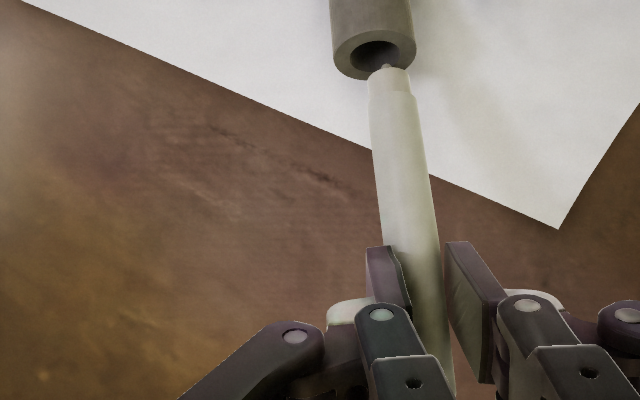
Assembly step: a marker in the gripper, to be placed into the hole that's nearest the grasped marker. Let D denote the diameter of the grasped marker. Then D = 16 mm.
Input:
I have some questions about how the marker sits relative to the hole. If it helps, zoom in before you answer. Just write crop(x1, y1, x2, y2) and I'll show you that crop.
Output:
crop(230, 10, 490, 270)
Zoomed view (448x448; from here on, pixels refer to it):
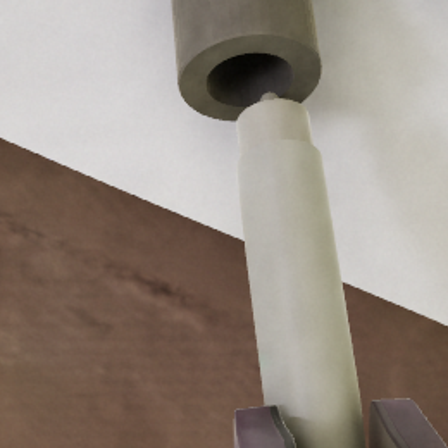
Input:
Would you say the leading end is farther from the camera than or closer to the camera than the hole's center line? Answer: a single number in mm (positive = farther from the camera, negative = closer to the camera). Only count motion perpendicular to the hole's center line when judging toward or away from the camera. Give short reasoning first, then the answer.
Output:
Leading end at (268, 94), hole at (249, 80)
Gap along the axis ≈ 1.5 mm
Pushed straight in, it lands at (268, 87)
Its miss has a component of 9.6 px farther from the camera
Scale that way ≈ 3.14 px/mm
Offset = 9.6 / 3.14 = 3.1 mm
Final answer: 3.1
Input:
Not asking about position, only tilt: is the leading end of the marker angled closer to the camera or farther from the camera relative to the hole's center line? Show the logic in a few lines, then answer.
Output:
If it were straight, the marker would be seen about 55° from end-on
It's seen about 53° from end-on
Its tail end leans 55 - 53 = 2° closer to the camera, so its leading end points farther from the camera
Final answer: Farther
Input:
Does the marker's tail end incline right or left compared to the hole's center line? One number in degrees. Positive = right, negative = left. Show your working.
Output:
Leading end at (268, 94)
50 mm back along its center line: (301, 330)
If it were straight, that would be at (297, 335)
The difference has a component of 3.6 px right
At about 5.9 px/mm, that's 3.6 / 5.9 = 0.6 mm
Its tail end leans asin(0.6 / 50) = 1° that way, so its leading end points left
Final answer: 1
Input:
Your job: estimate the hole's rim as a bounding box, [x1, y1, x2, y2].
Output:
[205, 52, 294, 106]
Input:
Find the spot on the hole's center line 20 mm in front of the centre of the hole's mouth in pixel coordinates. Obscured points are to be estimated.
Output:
(260, 171)
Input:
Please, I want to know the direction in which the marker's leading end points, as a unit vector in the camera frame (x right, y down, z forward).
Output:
[-0.06, -0.90, 0.43]
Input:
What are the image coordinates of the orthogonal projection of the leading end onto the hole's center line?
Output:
(250, 87)
